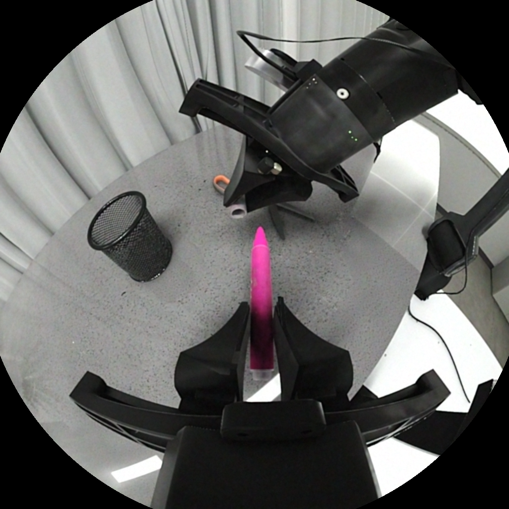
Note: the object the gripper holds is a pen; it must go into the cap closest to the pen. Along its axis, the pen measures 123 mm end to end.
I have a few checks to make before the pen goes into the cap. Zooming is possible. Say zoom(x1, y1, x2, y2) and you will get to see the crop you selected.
zoom(200, 170, 300, 270)
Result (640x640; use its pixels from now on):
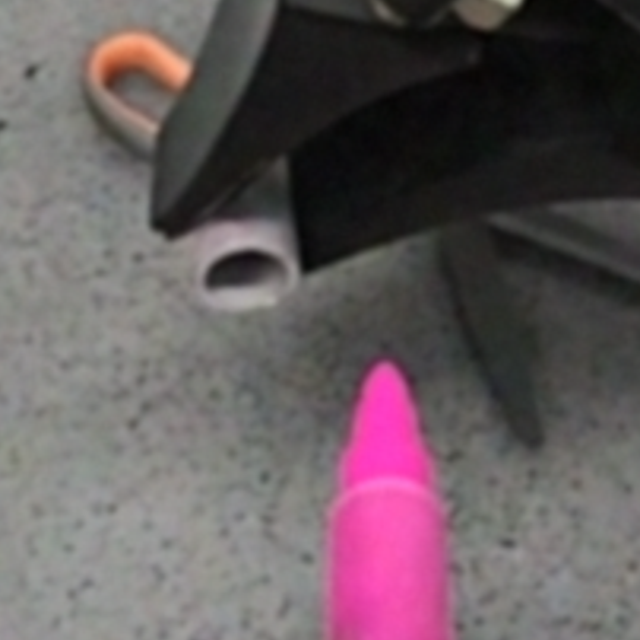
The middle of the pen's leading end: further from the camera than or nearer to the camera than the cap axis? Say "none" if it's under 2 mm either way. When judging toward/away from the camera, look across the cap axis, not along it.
Further
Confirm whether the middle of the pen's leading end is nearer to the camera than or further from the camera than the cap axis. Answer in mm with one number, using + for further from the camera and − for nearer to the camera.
6
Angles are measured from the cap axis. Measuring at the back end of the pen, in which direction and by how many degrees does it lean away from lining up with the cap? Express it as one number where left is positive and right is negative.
+7°
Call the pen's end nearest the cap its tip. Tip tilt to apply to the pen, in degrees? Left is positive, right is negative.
+7°
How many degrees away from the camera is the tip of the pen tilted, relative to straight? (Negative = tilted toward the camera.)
6°
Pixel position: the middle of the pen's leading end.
[384, 367]
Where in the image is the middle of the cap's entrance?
[246, 278]
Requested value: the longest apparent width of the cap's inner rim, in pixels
86 px
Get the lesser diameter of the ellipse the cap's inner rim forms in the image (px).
57 px
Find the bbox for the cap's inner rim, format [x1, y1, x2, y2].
[203, 249, 289, 306]
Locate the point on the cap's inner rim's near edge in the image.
[240, 249]
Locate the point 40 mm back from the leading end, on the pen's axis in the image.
[389, 615]
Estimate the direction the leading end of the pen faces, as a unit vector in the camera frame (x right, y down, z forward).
[0.00, -0.83, 0.56]
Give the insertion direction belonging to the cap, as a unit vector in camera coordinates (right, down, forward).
[-0.12, -0.87, 0.47]
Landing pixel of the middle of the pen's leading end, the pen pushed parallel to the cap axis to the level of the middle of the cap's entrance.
[370, 286]
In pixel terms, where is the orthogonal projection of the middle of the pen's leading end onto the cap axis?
[254, 361]
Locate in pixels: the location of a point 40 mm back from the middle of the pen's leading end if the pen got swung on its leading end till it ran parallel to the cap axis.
[427, 627]
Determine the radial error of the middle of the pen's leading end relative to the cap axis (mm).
19 mm
